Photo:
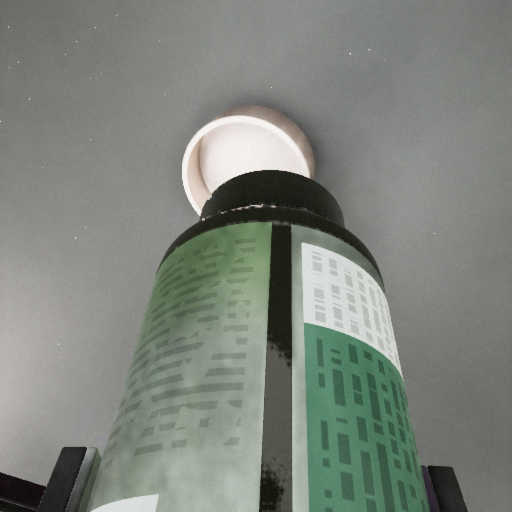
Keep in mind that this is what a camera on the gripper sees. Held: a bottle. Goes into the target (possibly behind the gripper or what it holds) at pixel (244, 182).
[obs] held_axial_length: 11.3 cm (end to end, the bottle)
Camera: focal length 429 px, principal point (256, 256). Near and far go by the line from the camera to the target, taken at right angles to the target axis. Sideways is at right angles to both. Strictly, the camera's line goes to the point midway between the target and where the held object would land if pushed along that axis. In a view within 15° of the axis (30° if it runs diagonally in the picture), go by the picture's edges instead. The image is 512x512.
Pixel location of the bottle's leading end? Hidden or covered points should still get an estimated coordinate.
(271, 229)
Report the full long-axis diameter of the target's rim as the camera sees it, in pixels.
123
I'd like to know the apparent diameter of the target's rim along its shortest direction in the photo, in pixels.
109
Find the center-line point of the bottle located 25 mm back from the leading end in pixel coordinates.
(268, 286)
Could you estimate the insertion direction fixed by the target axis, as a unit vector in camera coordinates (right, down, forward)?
[0.22, -0.54, 0.82]
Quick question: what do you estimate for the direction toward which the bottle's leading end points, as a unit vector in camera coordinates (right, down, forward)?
[0.06, -0.71, 0.70]
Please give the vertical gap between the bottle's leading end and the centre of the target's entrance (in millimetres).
33.3
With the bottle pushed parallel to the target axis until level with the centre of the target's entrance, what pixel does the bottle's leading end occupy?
(287, 189)
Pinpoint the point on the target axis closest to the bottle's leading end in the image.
(221, 221)
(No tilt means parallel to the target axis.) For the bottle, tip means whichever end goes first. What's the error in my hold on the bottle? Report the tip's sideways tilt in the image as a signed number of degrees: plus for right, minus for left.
-13.1°
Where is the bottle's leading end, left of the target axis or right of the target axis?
right
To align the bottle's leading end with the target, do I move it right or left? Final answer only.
left
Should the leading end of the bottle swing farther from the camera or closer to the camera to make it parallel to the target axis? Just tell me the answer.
farther
